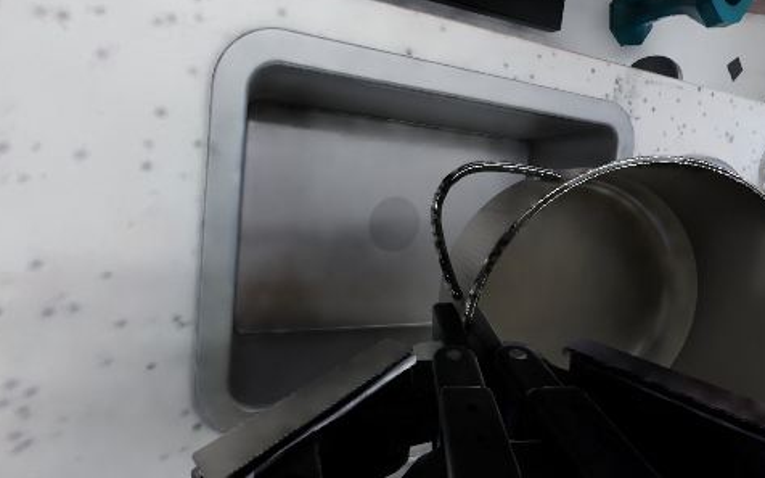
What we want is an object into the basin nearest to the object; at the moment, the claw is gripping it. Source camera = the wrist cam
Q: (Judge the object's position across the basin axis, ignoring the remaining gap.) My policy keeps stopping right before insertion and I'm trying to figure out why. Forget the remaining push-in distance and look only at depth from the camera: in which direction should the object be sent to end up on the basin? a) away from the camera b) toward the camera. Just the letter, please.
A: b
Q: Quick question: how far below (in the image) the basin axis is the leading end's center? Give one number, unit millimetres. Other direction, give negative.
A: 0.3
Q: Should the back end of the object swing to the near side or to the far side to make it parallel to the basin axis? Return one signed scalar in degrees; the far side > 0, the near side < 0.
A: 17
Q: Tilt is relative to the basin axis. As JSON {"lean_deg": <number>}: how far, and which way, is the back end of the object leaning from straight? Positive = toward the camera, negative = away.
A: {"lean_deg": 17}
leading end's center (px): (555, 292)
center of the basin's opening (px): (452, 250)
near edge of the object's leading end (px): (458, 250)
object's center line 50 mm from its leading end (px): (622, 332)
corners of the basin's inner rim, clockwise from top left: (249, 58), (622, 128), (580, 371), (225, 415)
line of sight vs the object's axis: 32°
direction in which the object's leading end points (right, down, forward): [-0.10, -0.14, 0.99]
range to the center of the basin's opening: 24.7 cm
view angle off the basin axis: 36°
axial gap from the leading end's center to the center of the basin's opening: 46.1 mm
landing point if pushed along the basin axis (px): (494, 268)
